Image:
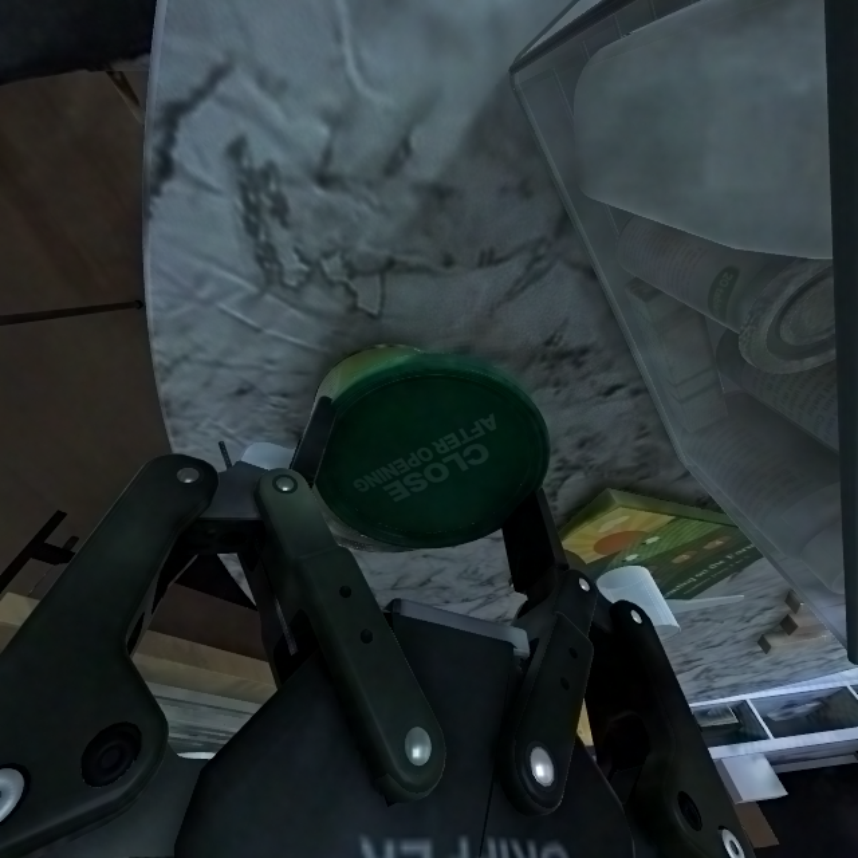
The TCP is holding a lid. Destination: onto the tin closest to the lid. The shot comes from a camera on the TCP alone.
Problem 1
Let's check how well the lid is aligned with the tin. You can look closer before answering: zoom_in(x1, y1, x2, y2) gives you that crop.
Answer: zoom_in(200, 60, 720, 580)
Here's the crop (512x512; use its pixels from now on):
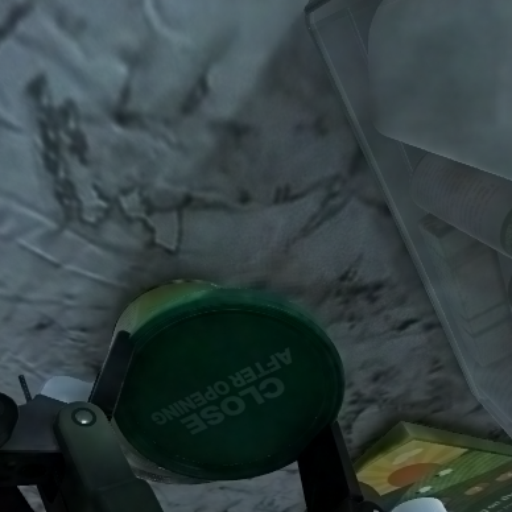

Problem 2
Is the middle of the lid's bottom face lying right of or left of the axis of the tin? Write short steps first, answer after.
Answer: Leading end at (227, 393), tin at (190, 428)
Gap along the axis ≈ 6.4 mm
Pushed straight on, it lands at (225, 383)
Its miss has a component of 38.3 px right
Scale that way ≈ 2.39 px/mm
Offset = 38.3 / 2.39 = 16.0 mm
So: right

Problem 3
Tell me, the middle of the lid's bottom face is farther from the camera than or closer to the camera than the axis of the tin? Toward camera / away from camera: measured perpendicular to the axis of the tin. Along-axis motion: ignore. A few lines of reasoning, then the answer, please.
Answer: Leading end at (227, 393), tin at (190, 428)
Gap along the axis ≈ 6.4 mm
Pushed straight on, it lands at (225, 383)
Its miss has a component of 42.9 px closer to the camera
Scale that way ≈ 1.7 px/mm
Offset = 42.9 / 1.7 = 25.2 mm
So: closer

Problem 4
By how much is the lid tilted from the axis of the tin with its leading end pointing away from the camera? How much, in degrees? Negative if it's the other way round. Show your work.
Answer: If it were straight, the lid would be seen about 43° from end-on
It's seen about 39° from end-on
Its back end leans 43 - 39 = 4° closer to the camera, so its leading end points farther from the camera
So: 4

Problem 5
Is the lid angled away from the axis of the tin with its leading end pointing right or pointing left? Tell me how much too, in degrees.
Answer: right, 3°

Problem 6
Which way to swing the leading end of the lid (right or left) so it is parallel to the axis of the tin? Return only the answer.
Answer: left

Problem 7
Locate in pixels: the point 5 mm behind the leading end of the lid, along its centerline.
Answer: (227, 402)

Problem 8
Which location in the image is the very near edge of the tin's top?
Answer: (181, 350)
